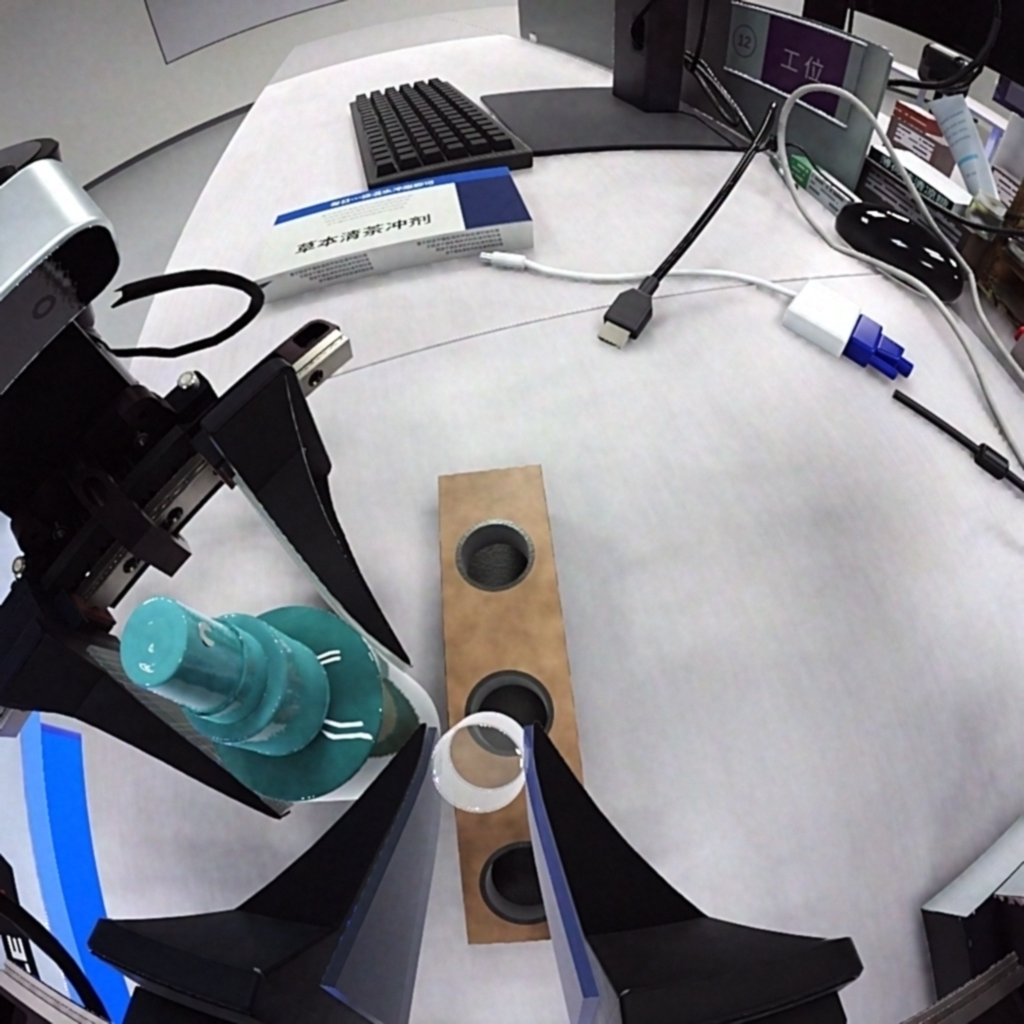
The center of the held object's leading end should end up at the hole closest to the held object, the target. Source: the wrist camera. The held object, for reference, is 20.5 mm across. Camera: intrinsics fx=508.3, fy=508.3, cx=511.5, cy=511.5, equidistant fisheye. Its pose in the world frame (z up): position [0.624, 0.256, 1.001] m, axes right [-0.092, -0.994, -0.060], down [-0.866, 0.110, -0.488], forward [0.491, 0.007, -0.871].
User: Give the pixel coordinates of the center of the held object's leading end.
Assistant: (488, 752)
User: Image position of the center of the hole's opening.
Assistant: (509, 712)
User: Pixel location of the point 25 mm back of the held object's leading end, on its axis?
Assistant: (478, 768)
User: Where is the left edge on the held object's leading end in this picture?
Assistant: (447, 751)
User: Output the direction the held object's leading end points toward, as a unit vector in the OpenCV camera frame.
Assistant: [0.04, 0.33, 0.94]
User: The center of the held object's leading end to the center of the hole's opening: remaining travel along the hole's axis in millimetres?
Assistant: Can't tell exactly from nearly end-on: about 7 to 23 mm. A look from the side would help.
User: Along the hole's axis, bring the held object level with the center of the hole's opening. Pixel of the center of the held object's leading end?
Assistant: (494, 754)
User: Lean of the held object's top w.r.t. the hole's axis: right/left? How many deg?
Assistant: right, 1°
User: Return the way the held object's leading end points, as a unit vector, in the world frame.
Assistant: [0.18, 0.00, -0.98]
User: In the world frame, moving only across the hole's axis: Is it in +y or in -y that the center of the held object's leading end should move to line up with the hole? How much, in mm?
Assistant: -y, 5.2 mm
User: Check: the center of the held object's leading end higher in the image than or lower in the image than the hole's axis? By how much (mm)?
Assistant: lower, 11.9 mm
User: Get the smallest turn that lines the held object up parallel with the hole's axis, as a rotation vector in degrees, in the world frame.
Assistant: [0, 10, 0]
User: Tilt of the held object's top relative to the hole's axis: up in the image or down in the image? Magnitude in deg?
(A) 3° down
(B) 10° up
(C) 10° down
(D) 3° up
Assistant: C
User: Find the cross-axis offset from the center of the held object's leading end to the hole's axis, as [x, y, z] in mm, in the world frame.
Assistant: [11.4, -5.2, 0.0]
